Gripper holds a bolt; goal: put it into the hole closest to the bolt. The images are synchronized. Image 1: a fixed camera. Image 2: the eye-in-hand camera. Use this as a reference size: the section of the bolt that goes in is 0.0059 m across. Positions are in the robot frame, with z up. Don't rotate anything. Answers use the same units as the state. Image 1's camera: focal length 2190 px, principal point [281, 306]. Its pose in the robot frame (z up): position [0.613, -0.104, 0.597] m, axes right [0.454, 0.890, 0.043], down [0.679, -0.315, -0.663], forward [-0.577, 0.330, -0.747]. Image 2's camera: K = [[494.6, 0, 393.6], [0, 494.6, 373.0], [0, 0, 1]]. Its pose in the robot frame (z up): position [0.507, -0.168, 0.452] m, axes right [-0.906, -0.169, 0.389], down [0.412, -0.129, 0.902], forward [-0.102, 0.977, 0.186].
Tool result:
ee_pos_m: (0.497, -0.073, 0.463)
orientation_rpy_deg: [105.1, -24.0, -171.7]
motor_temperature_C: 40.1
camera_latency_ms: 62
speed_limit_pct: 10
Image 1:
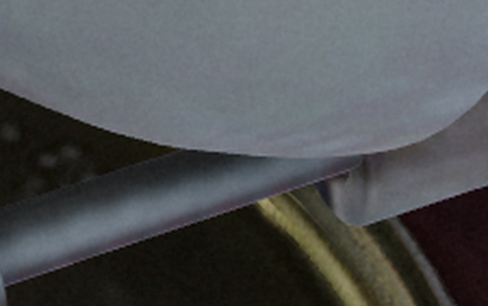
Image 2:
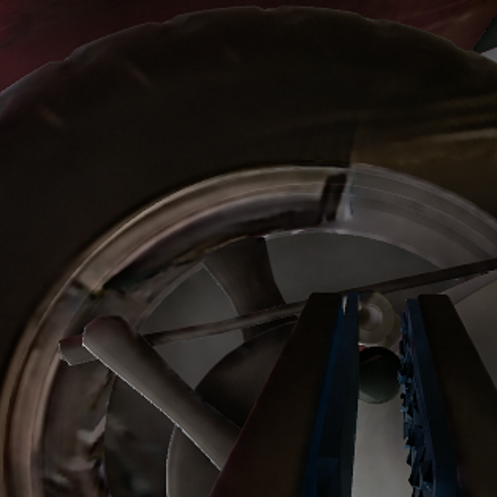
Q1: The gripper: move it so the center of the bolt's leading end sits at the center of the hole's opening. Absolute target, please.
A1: (0.490, -0.071, 0.455)

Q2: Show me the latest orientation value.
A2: [105.1, -24.0, -171.7]

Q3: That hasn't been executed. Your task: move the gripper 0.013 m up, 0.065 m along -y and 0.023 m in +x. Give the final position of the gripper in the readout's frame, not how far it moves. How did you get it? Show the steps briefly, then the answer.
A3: Now at (0.497, -0.073, 0.463)
Move by (0.023, -0.065, 0.013)
x: 0.497 + 0.023 = 0.520
y: -0.073 - 0.065 = -0.138
z: 0.463 + 0.013 = 0.476
So: (0.520, -0.138, 0.476)
